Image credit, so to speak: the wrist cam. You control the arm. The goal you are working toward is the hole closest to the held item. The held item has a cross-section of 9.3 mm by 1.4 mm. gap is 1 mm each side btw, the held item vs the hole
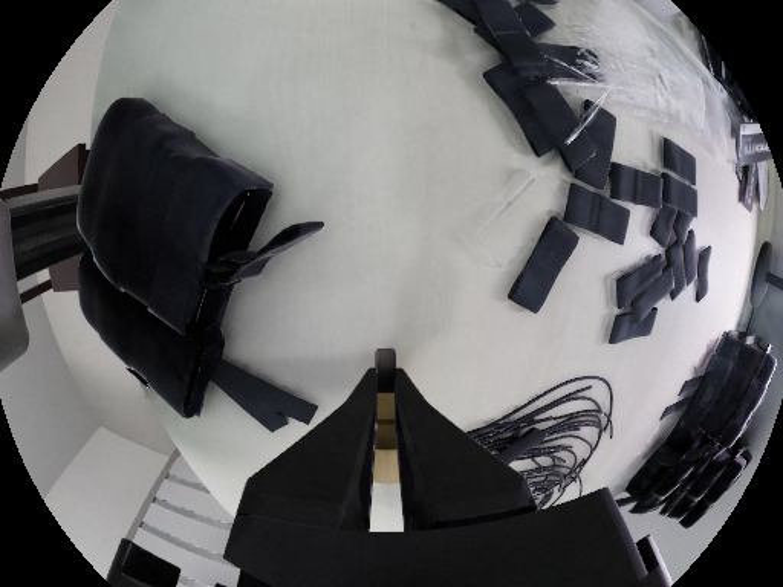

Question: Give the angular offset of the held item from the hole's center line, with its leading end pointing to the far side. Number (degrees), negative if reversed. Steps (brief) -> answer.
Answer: Leading end at (385, 392)
20 mm back along its center line: (384, 348)
If it were straight, that would be at (384, 353)
The difference has a component of 5.8 px to the far side
At about 1.35 px/mm, that's 5.8 / 1.35 = 4.3 mm
Its rear end leans asin(4.3 / 20) = 12° that way, so its leading end points to the near side
Answer: -12

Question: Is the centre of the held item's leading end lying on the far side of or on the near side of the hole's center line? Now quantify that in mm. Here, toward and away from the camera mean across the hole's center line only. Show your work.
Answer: Leading end at (385, 392), hole at (386, 421)
Gap along the axis ≈ 15.6 mm
Pushed straight in, it lands at (386, 417)
Its miss has a component of 4.6 px to the far side
Scale that way ≈ 1.54 px/mm
Offset = 4.6 / 1.54 = 3.0 mm
Answer: far side, 3.0 mm

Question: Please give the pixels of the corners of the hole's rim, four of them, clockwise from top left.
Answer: (374, 419), (399, 418), (399, 424), (374, 424)

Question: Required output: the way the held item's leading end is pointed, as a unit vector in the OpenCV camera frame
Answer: [0.01, 0.99, 0.14]

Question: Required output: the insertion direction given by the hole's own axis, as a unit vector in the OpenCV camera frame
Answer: [0.01, 0.94, 0.35]
